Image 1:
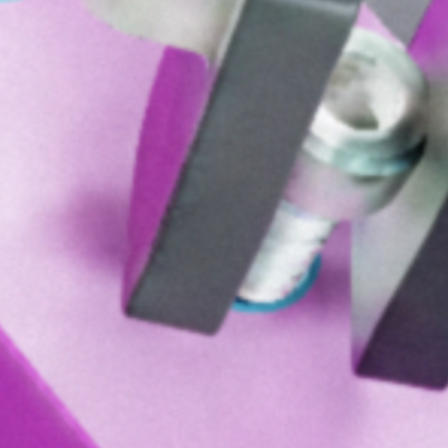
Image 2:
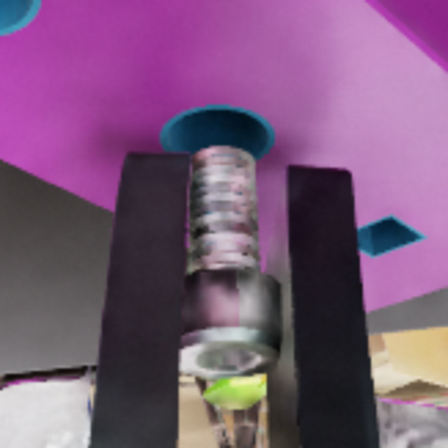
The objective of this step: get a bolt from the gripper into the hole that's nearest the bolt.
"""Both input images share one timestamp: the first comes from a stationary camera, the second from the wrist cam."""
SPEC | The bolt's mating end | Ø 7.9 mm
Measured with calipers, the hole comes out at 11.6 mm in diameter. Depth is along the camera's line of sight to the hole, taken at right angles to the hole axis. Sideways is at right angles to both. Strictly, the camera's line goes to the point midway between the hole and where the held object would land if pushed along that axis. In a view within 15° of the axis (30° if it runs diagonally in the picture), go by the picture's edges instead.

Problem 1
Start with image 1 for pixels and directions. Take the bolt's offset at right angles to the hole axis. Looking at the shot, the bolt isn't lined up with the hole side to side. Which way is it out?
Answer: Right
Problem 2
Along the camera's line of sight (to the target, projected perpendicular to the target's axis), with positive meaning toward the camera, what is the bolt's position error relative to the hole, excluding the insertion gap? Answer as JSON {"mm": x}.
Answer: {"mm": 2}
